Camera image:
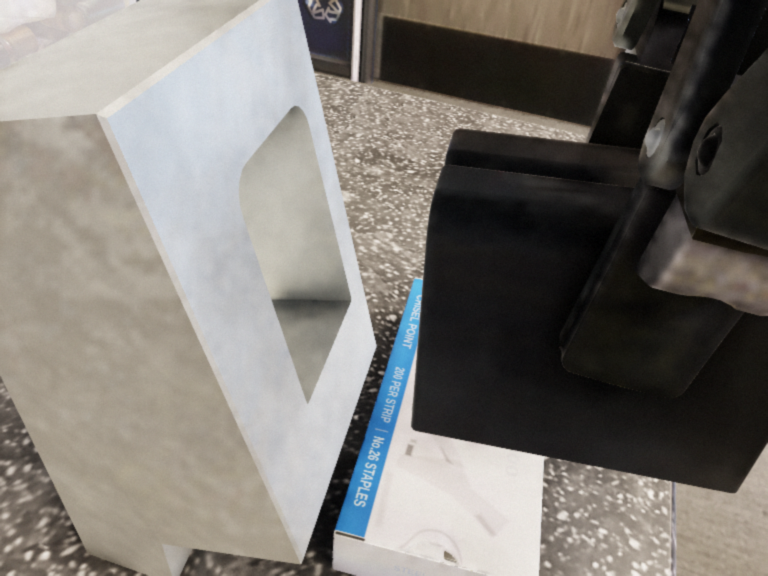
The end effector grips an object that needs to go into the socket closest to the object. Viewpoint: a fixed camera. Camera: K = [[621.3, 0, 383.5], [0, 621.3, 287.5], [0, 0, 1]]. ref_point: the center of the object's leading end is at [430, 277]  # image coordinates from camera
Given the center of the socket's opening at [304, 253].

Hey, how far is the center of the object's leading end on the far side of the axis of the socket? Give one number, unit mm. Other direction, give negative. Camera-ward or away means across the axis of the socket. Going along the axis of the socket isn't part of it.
2
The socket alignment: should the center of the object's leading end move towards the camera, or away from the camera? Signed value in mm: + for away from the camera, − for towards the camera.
-2
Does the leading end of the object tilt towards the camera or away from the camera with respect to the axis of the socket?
Towards
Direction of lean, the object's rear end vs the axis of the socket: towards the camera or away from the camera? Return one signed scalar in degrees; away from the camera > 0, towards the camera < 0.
6.5
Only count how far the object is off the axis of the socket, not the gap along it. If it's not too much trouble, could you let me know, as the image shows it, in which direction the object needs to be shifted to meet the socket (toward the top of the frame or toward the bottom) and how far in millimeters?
Toward the top of the frame, 5 mm
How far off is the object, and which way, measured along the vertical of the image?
5 mm toward the bottom
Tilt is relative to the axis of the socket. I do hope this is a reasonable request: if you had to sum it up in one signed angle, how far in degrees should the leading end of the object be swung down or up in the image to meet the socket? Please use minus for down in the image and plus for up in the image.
-8.3°
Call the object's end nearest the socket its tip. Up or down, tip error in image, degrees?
Up 8.3°
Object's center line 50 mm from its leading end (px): [665, 313]
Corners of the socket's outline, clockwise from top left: [301, 95], [352, 300], [307, 405], [229, 179]
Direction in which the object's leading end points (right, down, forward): [-0.98, -0.15, 0.16]
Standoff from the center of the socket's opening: 29 mm
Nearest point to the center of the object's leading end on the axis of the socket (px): [428, 253]
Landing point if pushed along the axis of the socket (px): [308, 276]
